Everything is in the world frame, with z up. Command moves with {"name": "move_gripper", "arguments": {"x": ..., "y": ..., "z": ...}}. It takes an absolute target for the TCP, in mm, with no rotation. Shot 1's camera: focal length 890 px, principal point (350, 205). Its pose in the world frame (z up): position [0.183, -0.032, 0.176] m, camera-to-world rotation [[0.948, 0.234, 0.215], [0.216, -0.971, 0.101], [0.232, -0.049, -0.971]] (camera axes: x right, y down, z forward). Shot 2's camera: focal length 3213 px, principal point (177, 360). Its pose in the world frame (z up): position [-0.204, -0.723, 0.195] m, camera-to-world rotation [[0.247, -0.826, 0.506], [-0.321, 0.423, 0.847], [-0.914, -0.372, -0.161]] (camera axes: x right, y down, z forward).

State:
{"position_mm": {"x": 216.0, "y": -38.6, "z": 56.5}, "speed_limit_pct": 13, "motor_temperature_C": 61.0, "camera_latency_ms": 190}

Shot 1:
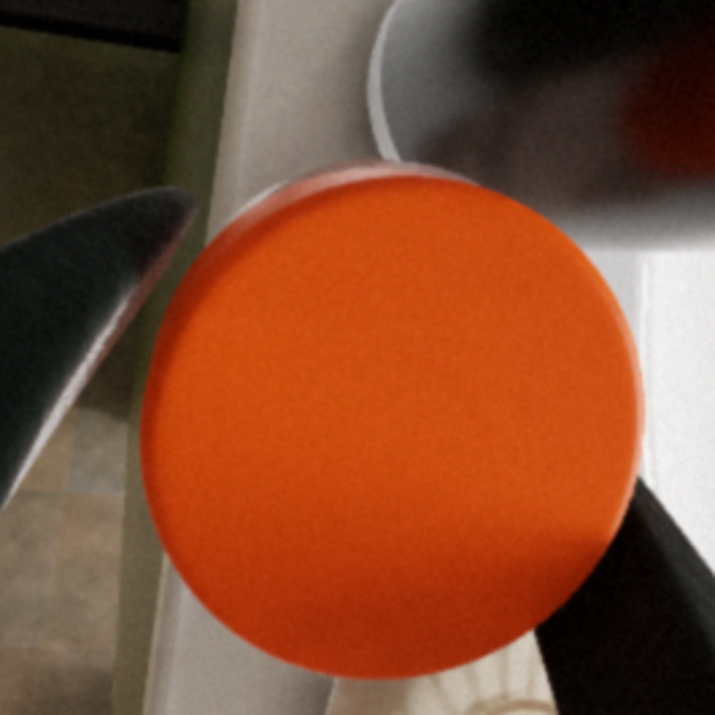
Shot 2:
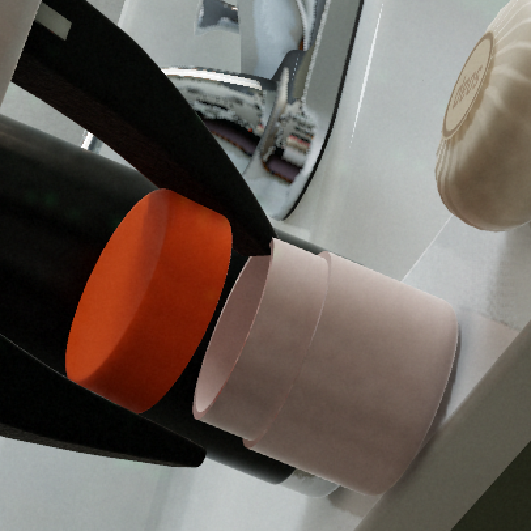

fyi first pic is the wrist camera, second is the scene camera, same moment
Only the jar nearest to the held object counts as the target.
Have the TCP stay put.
{"name": "move_gripper", "arguments": {"x": 216.0, "y": -38.6, "z": 56.5}}

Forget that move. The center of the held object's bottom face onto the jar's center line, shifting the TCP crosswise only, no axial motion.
{"name": "move_gripper", "arguments": {"x": 222.8, "y": -32.0, "z": 56.5}}
